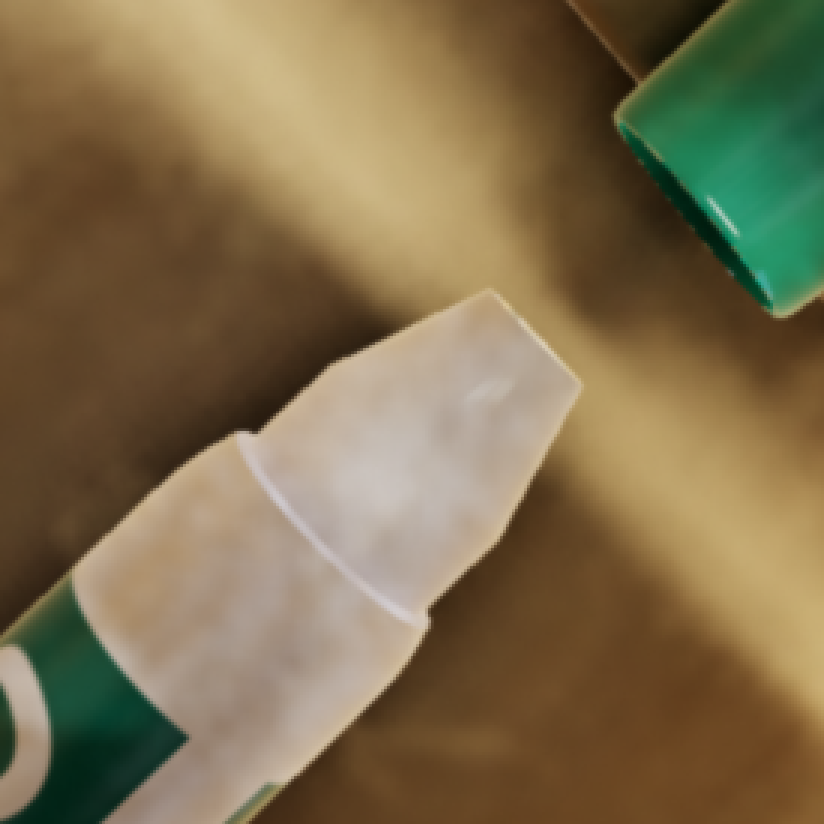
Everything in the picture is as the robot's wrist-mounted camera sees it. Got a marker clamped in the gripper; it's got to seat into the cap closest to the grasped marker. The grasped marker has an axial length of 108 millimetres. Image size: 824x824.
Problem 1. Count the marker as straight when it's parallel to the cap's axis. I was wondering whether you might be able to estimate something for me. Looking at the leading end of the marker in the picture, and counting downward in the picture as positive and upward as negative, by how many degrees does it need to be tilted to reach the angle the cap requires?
+4°
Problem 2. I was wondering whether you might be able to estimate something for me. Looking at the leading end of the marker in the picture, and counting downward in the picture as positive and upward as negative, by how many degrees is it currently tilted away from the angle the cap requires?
-4°
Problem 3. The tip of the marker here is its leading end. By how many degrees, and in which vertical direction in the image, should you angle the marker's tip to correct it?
4° down
